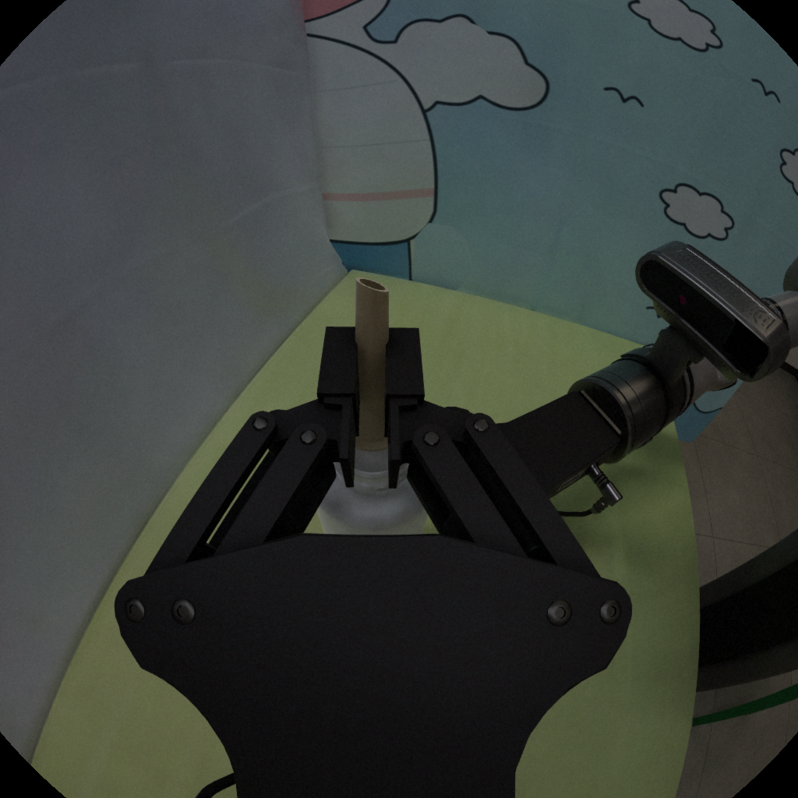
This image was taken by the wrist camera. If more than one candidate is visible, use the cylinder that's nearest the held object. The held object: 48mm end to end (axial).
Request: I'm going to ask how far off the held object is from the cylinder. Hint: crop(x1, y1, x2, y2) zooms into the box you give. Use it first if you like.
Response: crop(170, 230, 480, 540)
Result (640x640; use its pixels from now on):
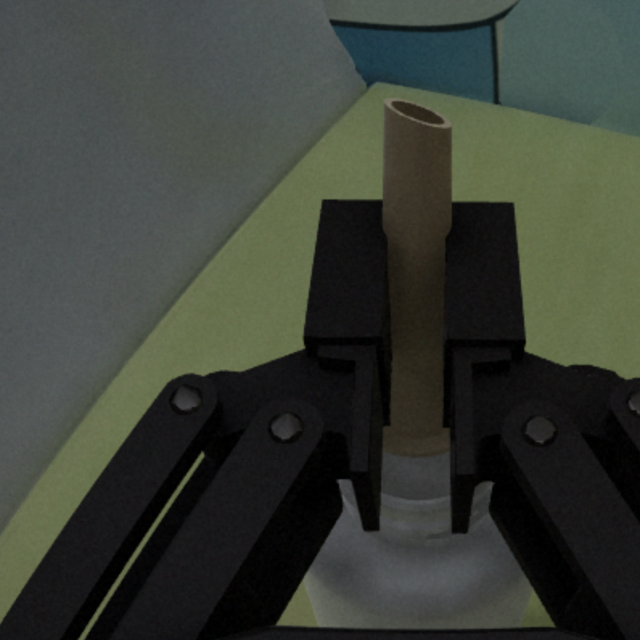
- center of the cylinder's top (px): (419, 434)
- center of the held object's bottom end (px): (416, 392)
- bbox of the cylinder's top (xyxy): [333, 369, 503, 507]
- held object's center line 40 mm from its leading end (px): (417, 164)
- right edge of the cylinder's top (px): (504, 434)
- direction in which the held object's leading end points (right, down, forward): [-0.06, 0.63, 0.78]
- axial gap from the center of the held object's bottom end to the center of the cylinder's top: 1.2 mm
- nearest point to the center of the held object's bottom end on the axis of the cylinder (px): (419, 429)
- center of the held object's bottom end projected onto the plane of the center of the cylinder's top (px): (416, 397)

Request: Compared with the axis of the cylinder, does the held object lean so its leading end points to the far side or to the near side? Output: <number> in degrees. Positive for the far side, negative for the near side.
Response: 3.7

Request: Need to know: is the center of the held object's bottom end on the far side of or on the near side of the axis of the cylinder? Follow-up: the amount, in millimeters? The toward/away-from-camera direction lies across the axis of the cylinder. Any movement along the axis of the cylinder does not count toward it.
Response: far side, 6.5 mm

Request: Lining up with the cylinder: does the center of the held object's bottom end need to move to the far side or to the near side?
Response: near side
